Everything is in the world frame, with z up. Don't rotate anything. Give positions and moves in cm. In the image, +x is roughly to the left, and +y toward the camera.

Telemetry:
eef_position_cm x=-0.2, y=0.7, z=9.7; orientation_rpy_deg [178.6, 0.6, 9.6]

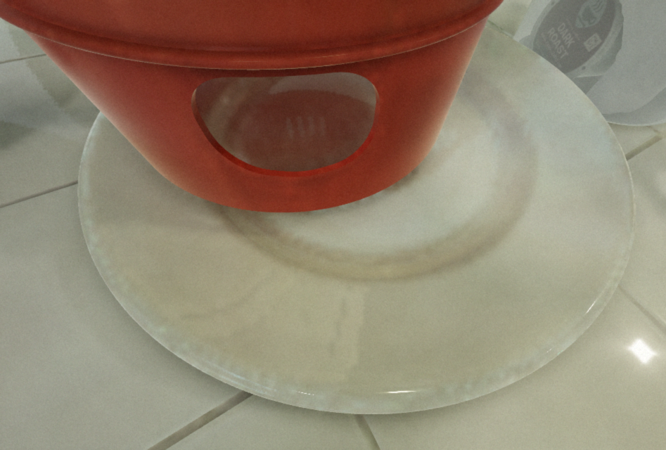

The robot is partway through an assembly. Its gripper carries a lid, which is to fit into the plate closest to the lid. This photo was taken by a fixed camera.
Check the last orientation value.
[178.6, 0.6, 9.6]
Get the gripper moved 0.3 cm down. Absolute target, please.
x=-0.2, y=0.7, z=9.4
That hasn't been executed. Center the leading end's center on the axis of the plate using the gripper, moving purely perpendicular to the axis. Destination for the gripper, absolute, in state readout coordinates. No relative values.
x=-3.1, y=1.0, z=9.7
